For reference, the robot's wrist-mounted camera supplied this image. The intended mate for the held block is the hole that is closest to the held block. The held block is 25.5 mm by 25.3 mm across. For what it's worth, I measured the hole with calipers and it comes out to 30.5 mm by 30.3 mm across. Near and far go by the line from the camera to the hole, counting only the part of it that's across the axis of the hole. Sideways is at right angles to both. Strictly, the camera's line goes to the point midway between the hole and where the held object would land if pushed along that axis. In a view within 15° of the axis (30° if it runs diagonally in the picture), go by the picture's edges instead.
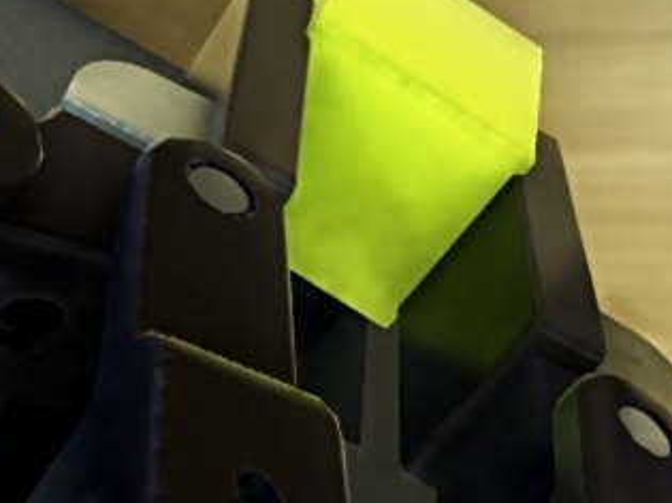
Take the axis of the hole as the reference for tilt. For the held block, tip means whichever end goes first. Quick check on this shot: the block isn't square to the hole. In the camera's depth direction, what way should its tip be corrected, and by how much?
Toward the camera, 2.4°

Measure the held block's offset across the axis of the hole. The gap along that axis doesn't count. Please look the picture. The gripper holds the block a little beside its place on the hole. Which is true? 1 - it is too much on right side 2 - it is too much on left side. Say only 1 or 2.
2

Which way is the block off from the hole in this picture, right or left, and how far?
Left, 2.2 mm

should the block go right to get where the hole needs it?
yes

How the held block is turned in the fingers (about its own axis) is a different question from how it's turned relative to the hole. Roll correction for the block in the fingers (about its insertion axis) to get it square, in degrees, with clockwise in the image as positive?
-7.3°

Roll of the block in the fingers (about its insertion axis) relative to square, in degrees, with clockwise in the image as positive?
7.3°

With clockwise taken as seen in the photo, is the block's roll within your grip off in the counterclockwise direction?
No

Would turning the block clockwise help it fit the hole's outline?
No.
